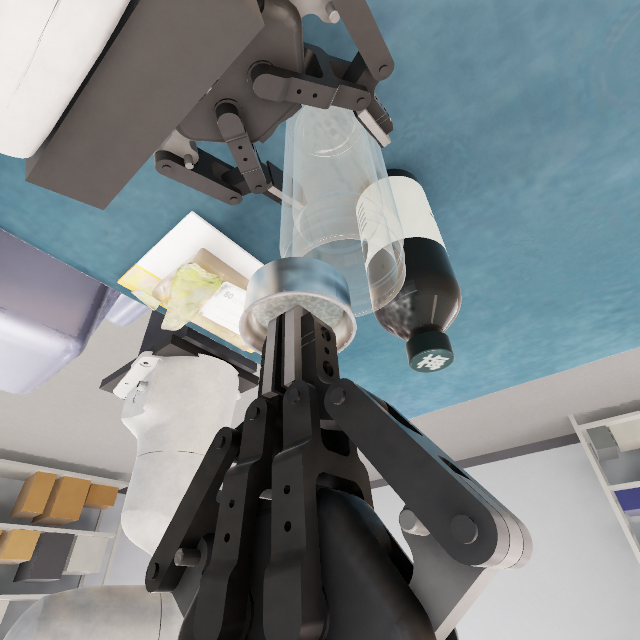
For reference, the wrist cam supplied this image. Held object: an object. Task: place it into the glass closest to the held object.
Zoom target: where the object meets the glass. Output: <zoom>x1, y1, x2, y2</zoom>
<zoom>150, 70, 500, 420</zoom>
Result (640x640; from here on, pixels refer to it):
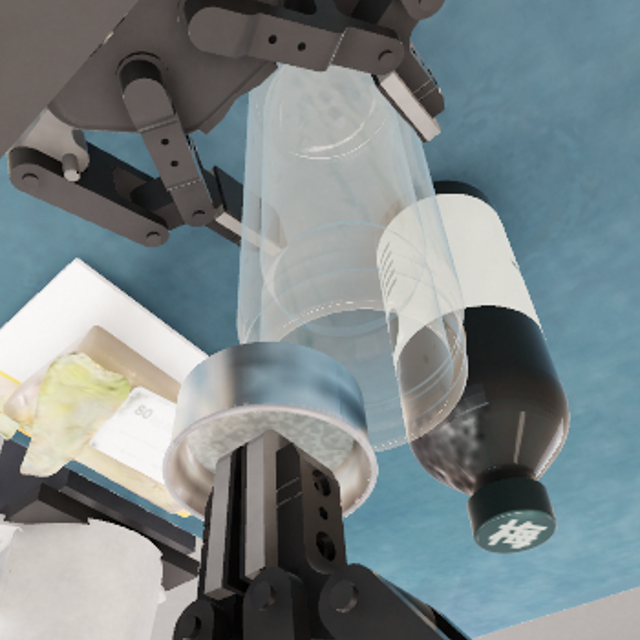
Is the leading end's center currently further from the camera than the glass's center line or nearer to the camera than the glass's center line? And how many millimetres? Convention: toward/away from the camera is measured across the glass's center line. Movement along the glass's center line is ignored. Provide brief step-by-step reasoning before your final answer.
Leading end at (271, 410), glass at (356, 387)
Gap along the axis ≈ 13.0 mm
Pushed straight in, it lands at (271, 374)
Its miss has a component of 18.4 px nearer to the camera
Scale that way ≈ 2.58 px/mm
Offset = 18.4 / 2.58 = 7.1 mm
So: 7.1 mm nearer
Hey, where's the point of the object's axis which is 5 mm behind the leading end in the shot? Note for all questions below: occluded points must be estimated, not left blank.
(271, 425)
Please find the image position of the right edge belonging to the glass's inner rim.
(454, 382)
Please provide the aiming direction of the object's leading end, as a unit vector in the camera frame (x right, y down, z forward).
[-0.03, -0.79, 0.61]
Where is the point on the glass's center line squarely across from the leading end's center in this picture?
(359, 423)
